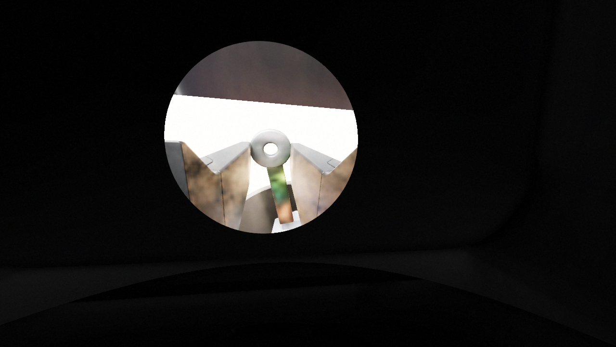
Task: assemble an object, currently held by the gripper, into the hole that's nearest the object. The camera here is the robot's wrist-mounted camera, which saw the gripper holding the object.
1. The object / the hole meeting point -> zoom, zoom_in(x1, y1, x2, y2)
zoom_in(250, 160, 350, 260)
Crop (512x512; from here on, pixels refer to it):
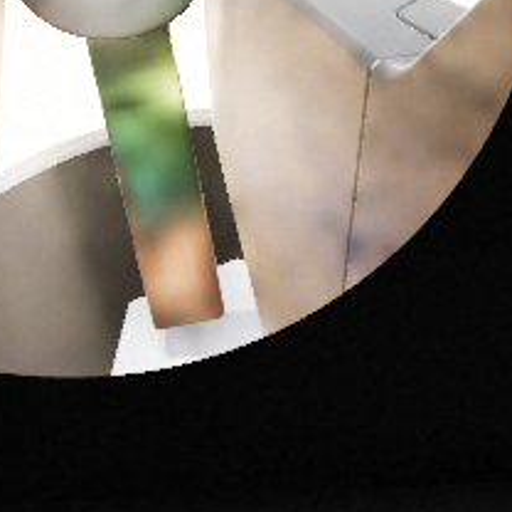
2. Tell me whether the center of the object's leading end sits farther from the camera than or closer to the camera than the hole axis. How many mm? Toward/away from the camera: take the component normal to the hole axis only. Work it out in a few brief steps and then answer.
Leading end at [190, 323], hole at [226, 332]
Gap along the axis ≈ 0.5 mm
Pushed straight in, it lands at [190, 326]
Its miss has a component of 13.7 px farther from the camera
Scale that way ≈ 5.63 px/mm
Offset = 13.7 / 5.63 = 2.4 mm
Final answer: 2.4 mm farther
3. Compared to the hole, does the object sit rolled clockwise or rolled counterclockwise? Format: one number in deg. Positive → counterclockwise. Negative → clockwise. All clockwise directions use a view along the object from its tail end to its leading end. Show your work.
Across its leading end, its midline runs from [154, 330] to [226, 315]
Matched to the hole, that would run from [154, 325] to [226, 320]
So it's rolled about 10° counterclockwise
Final answer: 10
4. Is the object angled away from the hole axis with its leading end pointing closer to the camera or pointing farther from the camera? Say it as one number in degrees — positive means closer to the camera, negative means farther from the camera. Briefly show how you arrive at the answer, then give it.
If it were straight, the object would be seen about 53° from end-on
It's seen about 50° from end-on
Its tail end leans 53 - 50 = 3° closer to the camera, so its leading end points farther from the camera
Final answer: -3
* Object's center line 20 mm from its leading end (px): [157, 173]
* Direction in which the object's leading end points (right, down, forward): [0.13, 0.86, 0.49]
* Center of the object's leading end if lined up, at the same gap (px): [226, 329]
